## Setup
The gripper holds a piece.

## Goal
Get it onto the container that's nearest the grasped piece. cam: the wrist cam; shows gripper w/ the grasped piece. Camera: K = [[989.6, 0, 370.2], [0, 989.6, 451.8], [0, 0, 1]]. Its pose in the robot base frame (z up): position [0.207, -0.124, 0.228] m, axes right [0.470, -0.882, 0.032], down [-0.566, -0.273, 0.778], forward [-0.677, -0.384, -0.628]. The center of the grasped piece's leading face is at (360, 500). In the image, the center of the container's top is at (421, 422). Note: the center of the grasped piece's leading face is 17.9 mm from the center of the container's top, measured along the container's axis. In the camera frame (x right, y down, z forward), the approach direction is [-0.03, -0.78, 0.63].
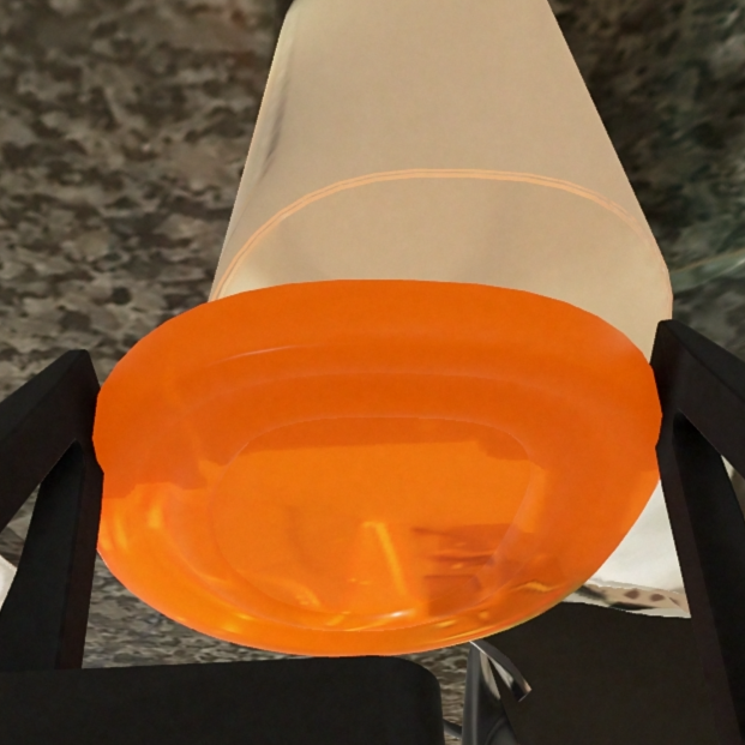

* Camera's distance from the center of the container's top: 20.0 cm
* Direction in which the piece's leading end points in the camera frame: [-0.03, -0.87, 0.50]
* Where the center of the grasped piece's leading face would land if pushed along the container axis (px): (358, 428)
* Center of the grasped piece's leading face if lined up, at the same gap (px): (427, 493)
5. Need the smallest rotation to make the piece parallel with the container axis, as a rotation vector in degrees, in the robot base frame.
[-4, 8, 0]
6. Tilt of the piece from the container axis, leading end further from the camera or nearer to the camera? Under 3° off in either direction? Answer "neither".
Nearer
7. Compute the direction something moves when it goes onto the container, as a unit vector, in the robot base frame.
[0.00, 0.00, -1.00]
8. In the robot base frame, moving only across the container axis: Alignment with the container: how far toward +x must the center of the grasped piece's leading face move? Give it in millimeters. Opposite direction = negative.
7.3
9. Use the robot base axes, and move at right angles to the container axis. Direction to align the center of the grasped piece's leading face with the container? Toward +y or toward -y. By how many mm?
10.5 mm -y
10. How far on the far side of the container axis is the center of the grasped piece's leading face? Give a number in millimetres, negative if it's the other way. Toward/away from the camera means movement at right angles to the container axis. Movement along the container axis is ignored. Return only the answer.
0.8
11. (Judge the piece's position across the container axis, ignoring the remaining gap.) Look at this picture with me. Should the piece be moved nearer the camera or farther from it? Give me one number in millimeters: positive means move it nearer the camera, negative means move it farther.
+0.8 mm
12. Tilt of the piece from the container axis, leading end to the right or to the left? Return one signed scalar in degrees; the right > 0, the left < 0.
1
